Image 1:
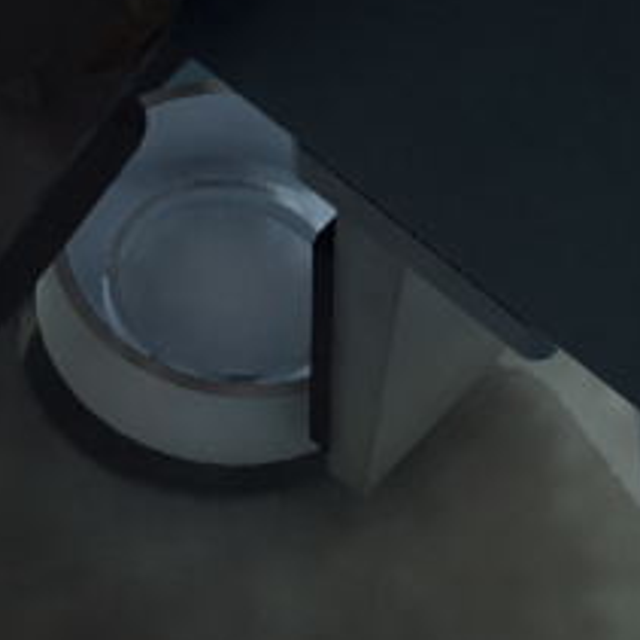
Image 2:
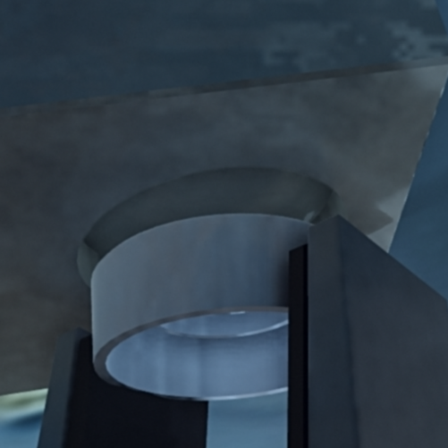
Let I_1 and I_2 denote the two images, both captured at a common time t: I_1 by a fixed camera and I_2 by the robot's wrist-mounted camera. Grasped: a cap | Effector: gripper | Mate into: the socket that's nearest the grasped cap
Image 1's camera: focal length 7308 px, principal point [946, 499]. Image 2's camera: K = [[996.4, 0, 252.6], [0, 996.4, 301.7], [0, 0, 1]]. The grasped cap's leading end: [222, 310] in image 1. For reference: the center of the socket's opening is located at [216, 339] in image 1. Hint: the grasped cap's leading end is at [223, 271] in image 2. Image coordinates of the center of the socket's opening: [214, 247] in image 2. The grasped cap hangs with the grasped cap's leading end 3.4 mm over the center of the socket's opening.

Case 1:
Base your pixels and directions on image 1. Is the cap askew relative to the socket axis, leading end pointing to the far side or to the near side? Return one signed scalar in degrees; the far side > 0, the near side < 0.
5

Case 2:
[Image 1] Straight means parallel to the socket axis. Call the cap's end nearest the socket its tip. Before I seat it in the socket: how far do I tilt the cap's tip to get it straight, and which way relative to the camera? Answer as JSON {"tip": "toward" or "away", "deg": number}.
{"tip": "toward", "deg": 5}

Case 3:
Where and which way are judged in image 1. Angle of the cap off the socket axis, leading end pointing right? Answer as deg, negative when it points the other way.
-6

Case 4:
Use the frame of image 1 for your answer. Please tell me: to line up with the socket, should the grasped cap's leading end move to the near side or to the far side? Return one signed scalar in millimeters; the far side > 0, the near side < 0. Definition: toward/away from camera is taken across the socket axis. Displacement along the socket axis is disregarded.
-0.7

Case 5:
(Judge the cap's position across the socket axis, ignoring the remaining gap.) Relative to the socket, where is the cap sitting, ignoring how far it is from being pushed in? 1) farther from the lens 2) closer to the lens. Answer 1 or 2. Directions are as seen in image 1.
1

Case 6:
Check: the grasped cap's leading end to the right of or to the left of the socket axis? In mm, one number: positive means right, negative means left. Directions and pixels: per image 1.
0.5
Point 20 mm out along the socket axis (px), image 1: [220, 200]
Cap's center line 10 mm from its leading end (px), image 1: [235, 250]
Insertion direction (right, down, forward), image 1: [-0.10, 0.60, 0.79]
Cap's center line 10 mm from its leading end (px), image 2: [229, 343]
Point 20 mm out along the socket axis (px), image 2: [243, 386]
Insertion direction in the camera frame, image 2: [-0.19, -0.87, 0.45]
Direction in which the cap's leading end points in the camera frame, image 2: [-0.09, -0.92, 0.38]
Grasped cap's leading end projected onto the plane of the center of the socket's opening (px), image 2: [219, 249]
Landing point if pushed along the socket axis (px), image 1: [221, 334]

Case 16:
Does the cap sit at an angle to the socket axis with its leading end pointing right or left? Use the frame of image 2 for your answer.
Right

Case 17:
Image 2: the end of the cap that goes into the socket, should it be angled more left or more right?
left

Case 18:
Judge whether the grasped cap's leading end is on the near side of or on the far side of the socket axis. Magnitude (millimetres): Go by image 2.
Far side, 0.6 mm

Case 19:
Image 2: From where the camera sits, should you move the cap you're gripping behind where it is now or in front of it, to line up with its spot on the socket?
In front

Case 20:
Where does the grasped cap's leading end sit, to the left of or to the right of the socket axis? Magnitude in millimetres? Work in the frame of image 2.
Right, 0.5 mm

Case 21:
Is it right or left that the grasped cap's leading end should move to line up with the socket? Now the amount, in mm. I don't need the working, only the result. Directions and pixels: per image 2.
Left, 0.5 mm
